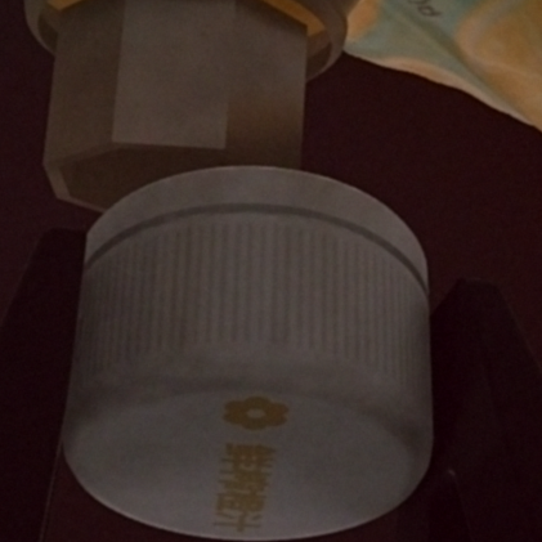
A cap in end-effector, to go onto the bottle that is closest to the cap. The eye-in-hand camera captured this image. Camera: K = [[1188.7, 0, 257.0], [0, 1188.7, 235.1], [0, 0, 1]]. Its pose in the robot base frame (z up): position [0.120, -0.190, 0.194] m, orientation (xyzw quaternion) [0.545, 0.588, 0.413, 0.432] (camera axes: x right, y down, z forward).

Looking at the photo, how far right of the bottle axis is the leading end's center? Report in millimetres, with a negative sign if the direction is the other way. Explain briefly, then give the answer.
Leading end at (252, 276), bottle at (173, 189)
Gap along the axis ≈ 9.8 mm
Pushed straight on, it lands at (258, 174)
Its miss has a component of 83.8 px right
Scale that way ≈ 10.53 px/mm
Offset = 83.8 / 10.53 = 8.0 mm
Answer: 8.0

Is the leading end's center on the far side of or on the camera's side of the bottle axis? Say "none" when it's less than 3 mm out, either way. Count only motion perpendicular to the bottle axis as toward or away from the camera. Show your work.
Leading end at (252, 276), bottle at (173, 189)
Gap along the axis ≈ 9.8 mm
Pushed straight on, it lands at (258, 174)
Its miss has a component of 21.0 px towards the camera
Scale that way ≈ 3.45 px/mm
Offset = 21.0 / 3.45 = 6.1 mm
Answer: camera's side

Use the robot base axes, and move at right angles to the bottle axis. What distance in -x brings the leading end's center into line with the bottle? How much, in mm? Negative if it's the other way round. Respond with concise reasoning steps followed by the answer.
Move right ≈ -8.0 mm, along [0.02, 1.00, 0.00]
Move away from the camera ≈ 6.1 mm, along [1.00, -0.02, 0.00]
x: -8.0 × 0.02 + 6.1 × 1.0 = 5.9 mm
Answer: -5.9

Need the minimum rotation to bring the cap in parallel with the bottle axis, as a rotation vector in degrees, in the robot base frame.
[1, 21, 0]

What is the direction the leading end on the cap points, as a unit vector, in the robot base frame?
[0.35, -0.02, -0.94]

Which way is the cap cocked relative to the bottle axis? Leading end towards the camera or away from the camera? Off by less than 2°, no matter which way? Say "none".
away

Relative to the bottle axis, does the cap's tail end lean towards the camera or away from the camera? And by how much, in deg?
21° towards

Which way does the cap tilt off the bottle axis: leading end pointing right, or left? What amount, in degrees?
1° left

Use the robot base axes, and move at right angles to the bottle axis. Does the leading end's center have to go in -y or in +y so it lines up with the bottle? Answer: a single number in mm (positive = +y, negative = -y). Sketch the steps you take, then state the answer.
Move right ≈ -8.0 mm, along [0.02, 1.00, 0.00]
Move away from the camera ≈ 6.1 mm, along [1.00, -0.02, 0.00]
y: -8.0 × 1.0 + 6.1 × -0.02 = -8.1 mm
Answer: -8.1

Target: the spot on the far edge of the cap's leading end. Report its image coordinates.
(242, 366)

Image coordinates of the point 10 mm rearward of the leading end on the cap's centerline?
(249, 372)

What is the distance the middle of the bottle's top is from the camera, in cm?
11.6 cm

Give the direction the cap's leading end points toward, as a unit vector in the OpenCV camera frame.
[0.02, -0.79, 0.61]

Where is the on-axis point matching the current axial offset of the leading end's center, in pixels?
(165, 287)
